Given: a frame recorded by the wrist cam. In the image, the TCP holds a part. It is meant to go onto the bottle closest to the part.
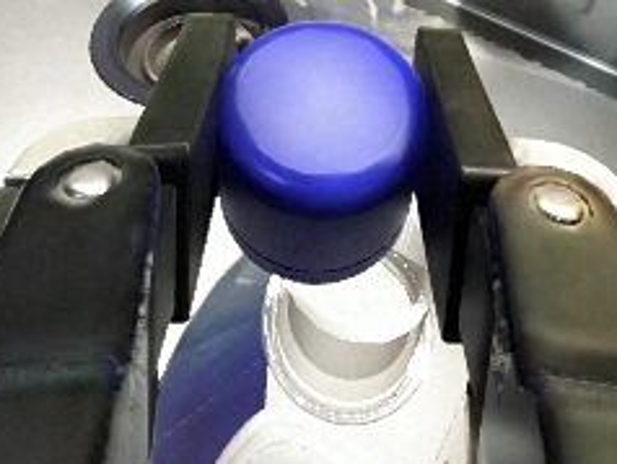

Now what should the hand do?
Tilt the part's rear end 4° to the far side, pivoting on its lower end. Shift the part 8.6 mm right and 3.3 mm to the near side. Then slide it straight on.
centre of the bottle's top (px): [360, 253]
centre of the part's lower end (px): [315, 180]
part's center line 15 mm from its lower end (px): [320, 124]
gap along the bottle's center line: 11.9 mm
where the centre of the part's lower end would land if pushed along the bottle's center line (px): [311, 224]
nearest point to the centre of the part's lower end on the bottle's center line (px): [367, 210]
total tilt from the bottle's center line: 4°
